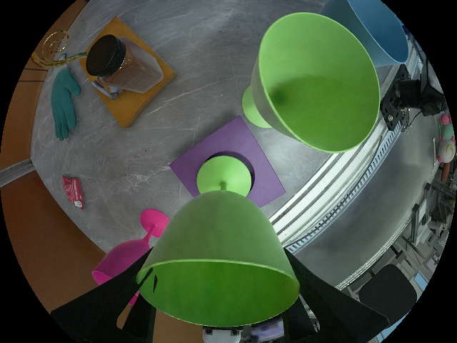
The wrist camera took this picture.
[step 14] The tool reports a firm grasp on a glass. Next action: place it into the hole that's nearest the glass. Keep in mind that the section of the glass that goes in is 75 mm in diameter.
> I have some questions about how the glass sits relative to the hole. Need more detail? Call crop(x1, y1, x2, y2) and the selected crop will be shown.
crop(110, 113, 340, 343)
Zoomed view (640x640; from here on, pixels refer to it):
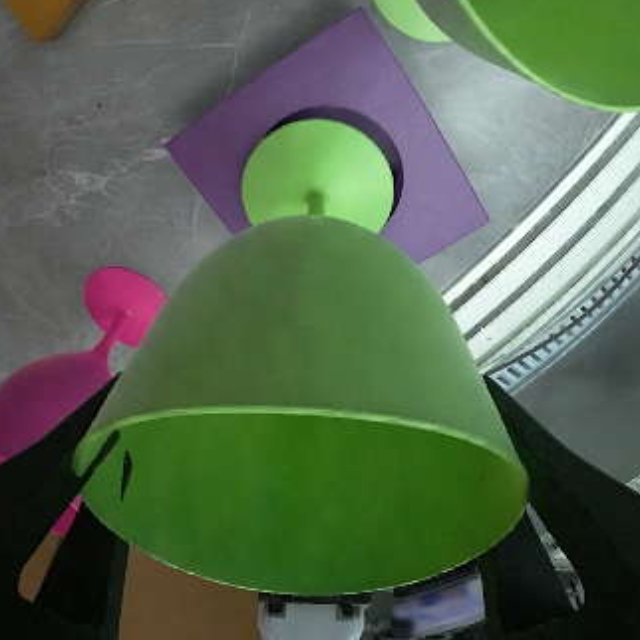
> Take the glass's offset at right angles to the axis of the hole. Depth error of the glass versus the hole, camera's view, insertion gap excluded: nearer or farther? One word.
farther
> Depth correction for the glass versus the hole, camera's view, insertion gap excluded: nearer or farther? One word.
nearer
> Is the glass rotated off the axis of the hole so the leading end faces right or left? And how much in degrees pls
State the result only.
0.8° left
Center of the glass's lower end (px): (317, 193)
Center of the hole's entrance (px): (326, 181)
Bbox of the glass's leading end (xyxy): [241, 118, 393, 258]
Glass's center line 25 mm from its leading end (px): (316, 214)
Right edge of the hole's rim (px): (403, 187)
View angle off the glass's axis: 22.5°
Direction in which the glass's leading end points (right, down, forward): [0.00, -0.32, 0.95]
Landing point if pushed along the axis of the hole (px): (317, 191)
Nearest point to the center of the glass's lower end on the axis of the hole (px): (326, 183)
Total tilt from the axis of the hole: 0.8°
